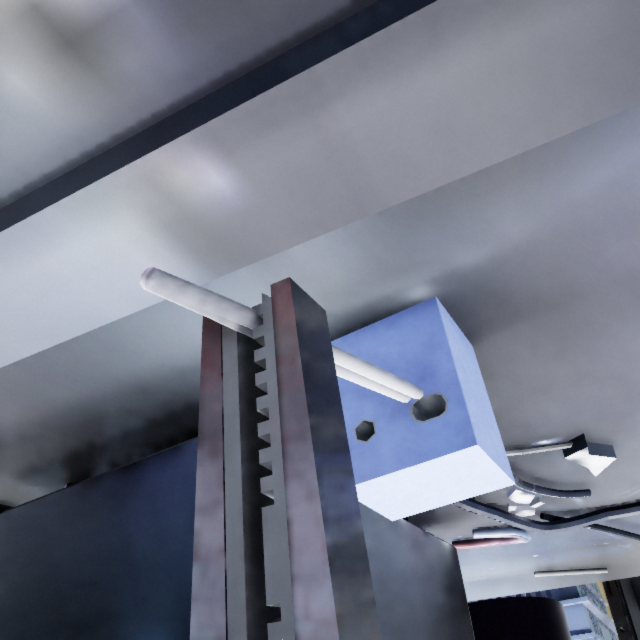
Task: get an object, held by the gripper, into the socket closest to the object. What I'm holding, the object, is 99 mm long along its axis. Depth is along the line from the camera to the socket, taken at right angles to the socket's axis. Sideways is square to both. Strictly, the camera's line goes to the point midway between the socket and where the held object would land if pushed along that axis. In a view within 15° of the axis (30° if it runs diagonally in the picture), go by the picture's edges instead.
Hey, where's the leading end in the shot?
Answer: (412, 395)
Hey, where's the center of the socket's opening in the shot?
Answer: (428, 407)
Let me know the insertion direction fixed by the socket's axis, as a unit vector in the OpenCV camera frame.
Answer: [0.51, 0.48, 0.71]
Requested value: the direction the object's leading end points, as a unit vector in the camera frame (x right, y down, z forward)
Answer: [0.47, 0.26, 0.84]
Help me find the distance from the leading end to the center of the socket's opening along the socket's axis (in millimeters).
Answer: 8 mm
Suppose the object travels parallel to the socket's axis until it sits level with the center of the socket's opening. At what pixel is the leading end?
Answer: (423, 406)
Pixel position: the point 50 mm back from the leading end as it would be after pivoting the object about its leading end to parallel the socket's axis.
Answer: (315, 300)
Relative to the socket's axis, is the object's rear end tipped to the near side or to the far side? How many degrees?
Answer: Near side, 13 degrees
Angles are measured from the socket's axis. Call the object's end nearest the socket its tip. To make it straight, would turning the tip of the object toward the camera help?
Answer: Yes
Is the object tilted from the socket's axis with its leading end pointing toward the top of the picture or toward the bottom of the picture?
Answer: Up
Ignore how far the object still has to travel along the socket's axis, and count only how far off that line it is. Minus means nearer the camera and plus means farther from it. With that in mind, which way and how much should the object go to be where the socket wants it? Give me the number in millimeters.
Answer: -1 mm
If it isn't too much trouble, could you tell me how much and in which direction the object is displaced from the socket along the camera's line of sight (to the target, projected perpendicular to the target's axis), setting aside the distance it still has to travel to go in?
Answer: 1 mm away from the camera
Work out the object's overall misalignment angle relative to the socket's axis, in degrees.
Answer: 15 degrees
